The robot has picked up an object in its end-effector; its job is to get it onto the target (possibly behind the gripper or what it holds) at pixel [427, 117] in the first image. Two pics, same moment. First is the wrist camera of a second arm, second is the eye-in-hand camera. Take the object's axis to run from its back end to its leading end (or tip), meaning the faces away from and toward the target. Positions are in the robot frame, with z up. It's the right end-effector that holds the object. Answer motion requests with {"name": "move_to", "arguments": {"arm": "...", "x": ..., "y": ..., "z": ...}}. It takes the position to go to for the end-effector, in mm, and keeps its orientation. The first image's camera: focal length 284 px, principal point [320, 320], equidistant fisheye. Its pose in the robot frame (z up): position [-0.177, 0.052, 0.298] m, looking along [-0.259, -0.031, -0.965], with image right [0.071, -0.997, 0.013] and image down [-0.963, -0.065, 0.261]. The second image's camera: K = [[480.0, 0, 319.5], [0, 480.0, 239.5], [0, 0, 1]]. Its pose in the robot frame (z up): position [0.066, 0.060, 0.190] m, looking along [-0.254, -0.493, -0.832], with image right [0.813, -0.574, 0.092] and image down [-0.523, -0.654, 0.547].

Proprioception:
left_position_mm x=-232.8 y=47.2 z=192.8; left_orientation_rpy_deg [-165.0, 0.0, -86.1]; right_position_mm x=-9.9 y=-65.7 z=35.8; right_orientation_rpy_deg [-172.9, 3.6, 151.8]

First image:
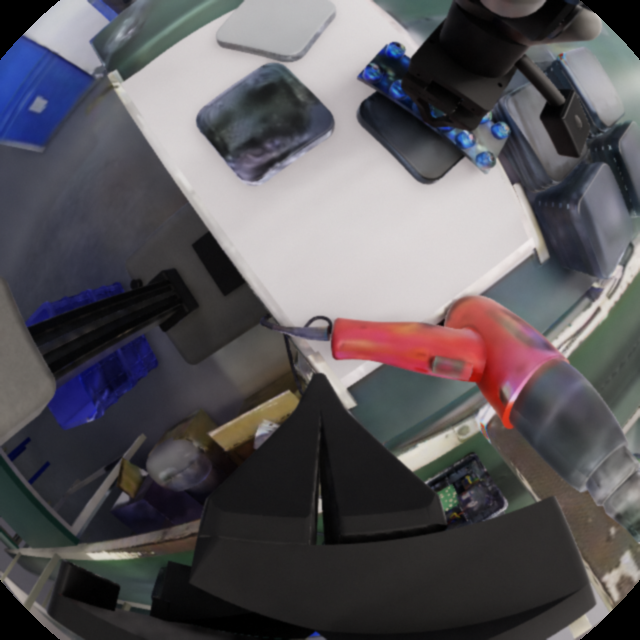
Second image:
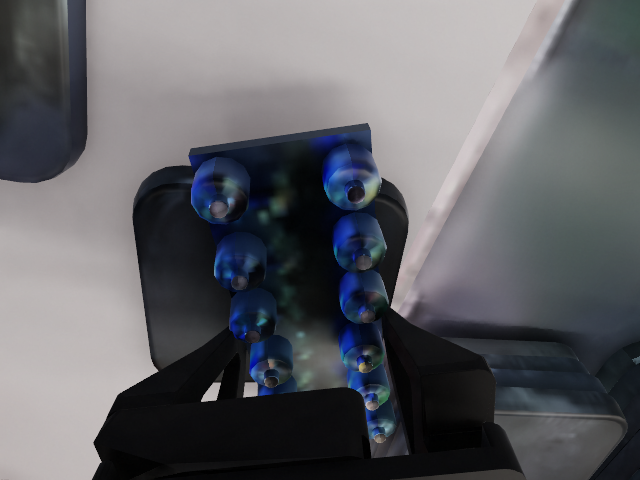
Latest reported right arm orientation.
[-172.9, 3.6, 151.8]
